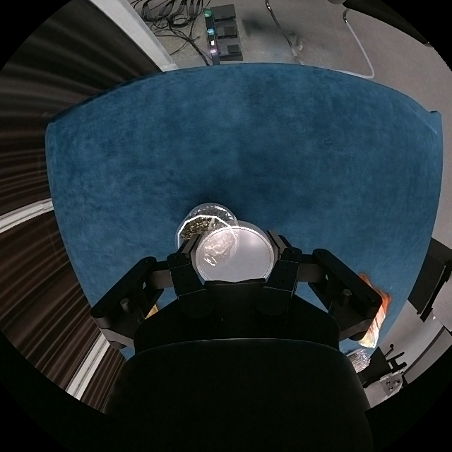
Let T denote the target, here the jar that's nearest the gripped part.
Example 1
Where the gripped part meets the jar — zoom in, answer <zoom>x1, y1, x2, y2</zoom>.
<zoom>170, 170, 370, 370</zoom>
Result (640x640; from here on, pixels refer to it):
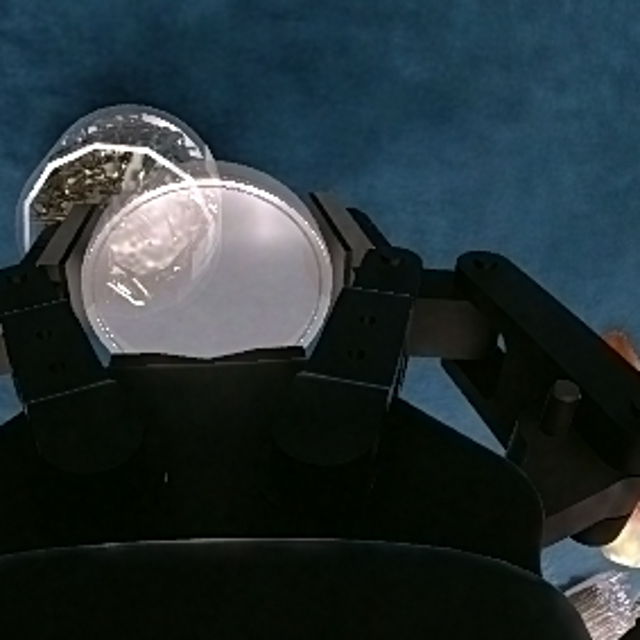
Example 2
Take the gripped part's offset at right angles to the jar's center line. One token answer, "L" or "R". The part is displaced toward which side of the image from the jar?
R
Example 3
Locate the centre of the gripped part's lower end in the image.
(206, 274)
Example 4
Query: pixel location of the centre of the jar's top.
(116, 236)
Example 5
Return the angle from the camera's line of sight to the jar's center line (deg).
27°
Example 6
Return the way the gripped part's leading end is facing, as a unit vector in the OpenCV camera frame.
[0.03, -0.35, 0.94]
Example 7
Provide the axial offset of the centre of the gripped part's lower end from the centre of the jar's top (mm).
13.5 mm
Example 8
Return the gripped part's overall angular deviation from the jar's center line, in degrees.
1°
